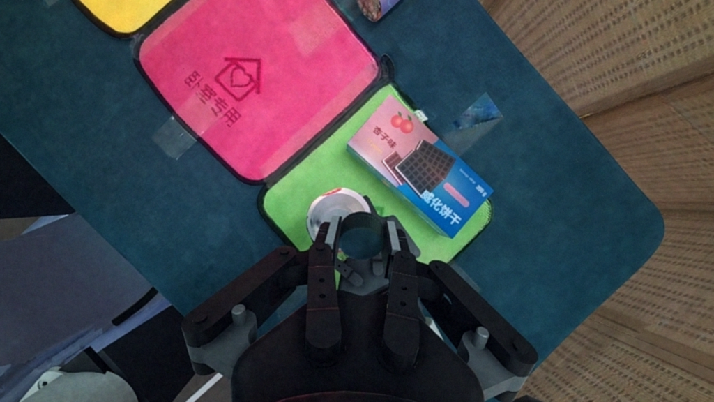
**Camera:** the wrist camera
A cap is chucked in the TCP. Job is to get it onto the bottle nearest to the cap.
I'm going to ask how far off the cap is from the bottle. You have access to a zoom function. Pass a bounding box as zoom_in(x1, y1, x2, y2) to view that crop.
zoom_in(310, 120, 440, 250)
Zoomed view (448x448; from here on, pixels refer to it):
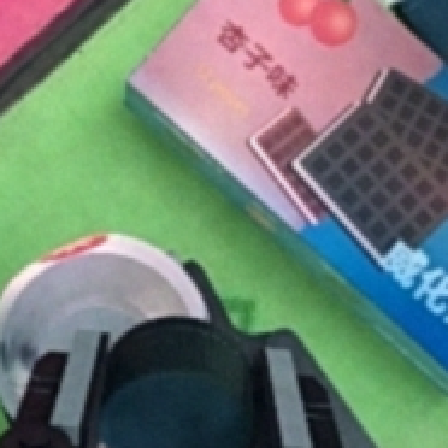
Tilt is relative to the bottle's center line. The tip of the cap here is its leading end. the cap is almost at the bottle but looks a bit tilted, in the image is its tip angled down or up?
its tip is angled up.
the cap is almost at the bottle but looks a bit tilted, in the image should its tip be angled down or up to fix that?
its tip should be angled down.
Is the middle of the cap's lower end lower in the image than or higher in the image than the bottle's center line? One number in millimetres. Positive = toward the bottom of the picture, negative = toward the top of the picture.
1
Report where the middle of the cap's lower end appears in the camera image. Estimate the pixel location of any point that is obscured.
[177, 375]
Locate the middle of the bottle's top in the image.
[98, 364]
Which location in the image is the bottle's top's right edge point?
[157, 364]
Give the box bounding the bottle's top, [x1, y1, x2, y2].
[39, 306, 156, 423]
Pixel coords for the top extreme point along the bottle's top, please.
[98, 305]
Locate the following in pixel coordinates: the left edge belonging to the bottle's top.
[38, 365]
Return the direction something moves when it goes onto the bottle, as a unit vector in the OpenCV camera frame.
[-0.06, -0.01, 1.00]
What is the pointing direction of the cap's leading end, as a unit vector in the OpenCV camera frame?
[0.04, -0.54, 0.84]
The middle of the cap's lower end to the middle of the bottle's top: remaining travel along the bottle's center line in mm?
Unclear when looking along the axis: probably 7 to 28 mm. A look from the side would settle it.
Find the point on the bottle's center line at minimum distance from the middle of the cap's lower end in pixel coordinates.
[97, 372]
